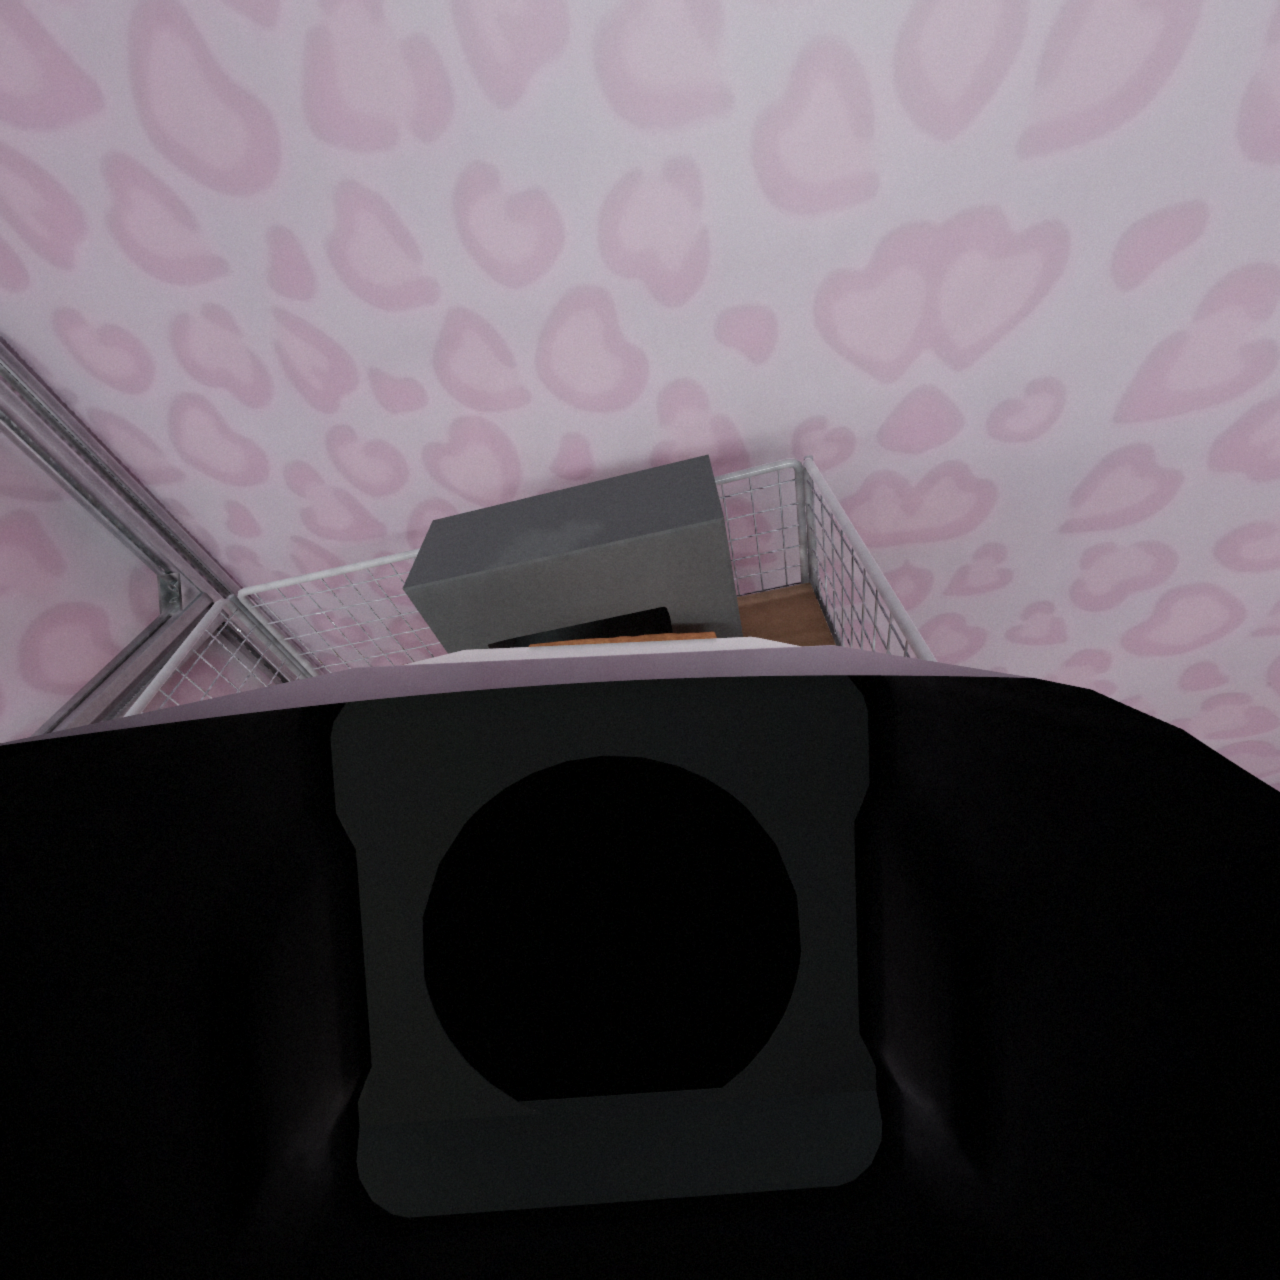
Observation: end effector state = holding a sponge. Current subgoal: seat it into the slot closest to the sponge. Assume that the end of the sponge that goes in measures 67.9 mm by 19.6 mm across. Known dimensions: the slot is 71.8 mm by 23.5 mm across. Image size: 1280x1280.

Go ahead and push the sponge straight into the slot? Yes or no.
No. Swing the sponge's tail end 4° farther from the camera, pivoting on its leading end. Roll it 12° counterclockwise, as seen from its tail end. Shift the sponge 15.0 mm left and 8.0 mm farther from the camera. Then push it straight in.
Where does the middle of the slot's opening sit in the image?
(583, 646)
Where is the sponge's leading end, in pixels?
(622, 652)
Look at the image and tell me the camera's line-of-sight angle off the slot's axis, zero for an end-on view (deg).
45
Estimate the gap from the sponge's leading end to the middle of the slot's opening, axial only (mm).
10.4
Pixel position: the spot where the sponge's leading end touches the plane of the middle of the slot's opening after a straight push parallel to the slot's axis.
(622, 633)
